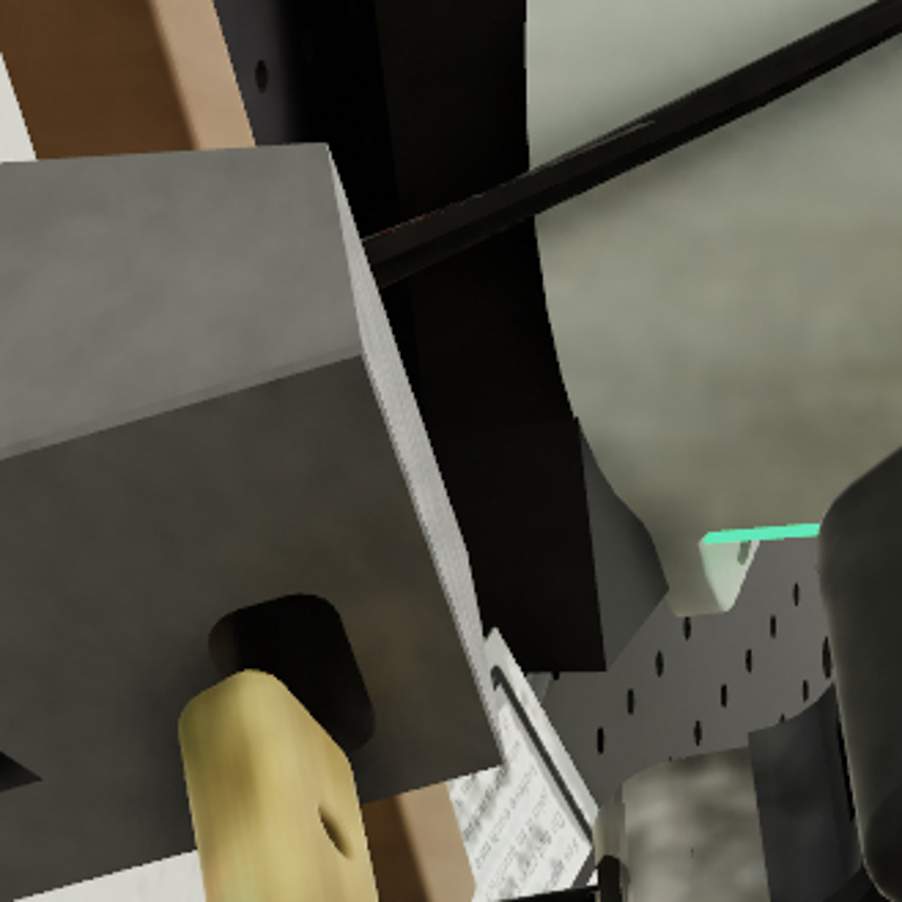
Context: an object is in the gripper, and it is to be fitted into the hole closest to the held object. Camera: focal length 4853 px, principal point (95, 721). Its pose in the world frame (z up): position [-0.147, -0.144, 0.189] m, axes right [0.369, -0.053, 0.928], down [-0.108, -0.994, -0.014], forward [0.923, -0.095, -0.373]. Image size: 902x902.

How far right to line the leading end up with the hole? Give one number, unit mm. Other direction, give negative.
3
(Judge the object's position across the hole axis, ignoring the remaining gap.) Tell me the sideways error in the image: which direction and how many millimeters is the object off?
Left, 3 mm
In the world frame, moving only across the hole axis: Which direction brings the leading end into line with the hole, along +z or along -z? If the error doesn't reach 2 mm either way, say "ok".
+z
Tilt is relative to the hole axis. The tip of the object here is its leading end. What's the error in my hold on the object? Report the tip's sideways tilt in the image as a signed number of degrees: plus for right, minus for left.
-2°
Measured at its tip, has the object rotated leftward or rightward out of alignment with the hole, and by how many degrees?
Leftward, 2°
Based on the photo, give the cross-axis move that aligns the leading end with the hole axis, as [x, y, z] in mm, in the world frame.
[-0.1, 1.6, 2.6]
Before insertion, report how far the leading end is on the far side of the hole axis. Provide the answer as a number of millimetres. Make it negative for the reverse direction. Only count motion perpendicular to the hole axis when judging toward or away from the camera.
2
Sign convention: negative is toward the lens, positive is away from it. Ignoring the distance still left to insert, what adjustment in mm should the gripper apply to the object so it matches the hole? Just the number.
-2
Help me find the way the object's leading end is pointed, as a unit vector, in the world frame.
[0.72, 0.60, -0.36]
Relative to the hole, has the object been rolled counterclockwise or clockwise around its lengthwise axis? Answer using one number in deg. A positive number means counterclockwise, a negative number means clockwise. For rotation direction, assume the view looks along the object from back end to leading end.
16
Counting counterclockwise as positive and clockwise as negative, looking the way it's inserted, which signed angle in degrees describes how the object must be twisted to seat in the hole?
-16°
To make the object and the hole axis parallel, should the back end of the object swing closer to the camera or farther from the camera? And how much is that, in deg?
3° closer
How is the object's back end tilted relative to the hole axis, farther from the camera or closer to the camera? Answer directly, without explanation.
farther
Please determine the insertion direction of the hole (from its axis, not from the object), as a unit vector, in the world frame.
[0.76, 0.56, -0.33]
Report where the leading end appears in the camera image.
(260, 725)
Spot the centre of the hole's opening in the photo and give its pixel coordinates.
(293, 682)
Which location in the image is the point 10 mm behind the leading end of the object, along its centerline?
(279, 828)
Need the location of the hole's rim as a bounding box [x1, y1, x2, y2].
[209, 593, 375, 769]
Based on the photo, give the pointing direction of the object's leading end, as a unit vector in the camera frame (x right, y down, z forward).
[-0.10, -0.67, 0.74]
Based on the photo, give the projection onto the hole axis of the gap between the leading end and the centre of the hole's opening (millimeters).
2
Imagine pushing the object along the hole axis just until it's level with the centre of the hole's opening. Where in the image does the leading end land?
(258, 707)
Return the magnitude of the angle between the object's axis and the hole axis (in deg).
4
